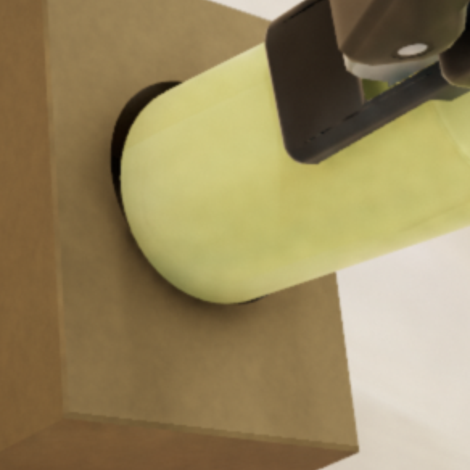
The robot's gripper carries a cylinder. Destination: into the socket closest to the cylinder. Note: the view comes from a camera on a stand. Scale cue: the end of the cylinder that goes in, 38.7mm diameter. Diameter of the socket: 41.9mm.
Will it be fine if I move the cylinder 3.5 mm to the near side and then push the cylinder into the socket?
Not yet. That move goes the wrong way. Swing the cylinder's tail end 4° toward the top of the picture and 9° to the far side, pivoting on its leading end. Shift the cylinder 3.5 mm to the far side. Then slide it straight in.
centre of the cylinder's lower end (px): [214, 193]
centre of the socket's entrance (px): [208, 190]
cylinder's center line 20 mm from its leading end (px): [283, 162]
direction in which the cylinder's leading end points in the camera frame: [-0.66, 0.29, 0.69]
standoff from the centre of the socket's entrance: 4.3 mm
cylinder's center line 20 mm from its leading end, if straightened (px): [290, 147]
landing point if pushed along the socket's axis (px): [198, 202]
